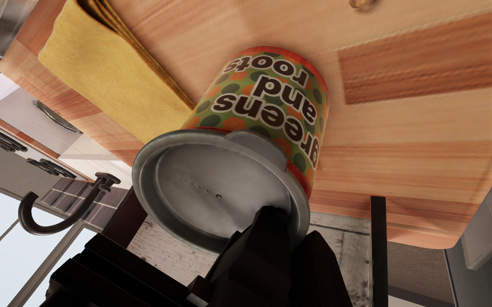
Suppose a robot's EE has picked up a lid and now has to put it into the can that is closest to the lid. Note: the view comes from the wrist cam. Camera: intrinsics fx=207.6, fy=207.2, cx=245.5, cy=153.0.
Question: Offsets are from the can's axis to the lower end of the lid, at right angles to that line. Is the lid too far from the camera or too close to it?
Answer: Too close to the camera, by 5.3 mm.
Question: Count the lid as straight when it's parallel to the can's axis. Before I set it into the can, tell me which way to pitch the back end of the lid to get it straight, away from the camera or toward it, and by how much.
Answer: Away from the camera by 21°
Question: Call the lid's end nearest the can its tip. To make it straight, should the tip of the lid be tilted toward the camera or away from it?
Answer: The tip should be tilted 21° toward the camera.
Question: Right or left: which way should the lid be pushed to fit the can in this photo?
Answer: It should be pushed to the right.
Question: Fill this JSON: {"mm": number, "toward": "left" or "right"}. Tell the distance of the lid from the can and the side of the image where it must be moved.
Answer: {"mm": 2.6, "toward": "right"}
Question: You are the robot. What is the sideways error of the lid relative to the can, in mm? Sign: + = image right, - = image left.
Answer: -2.6 mm
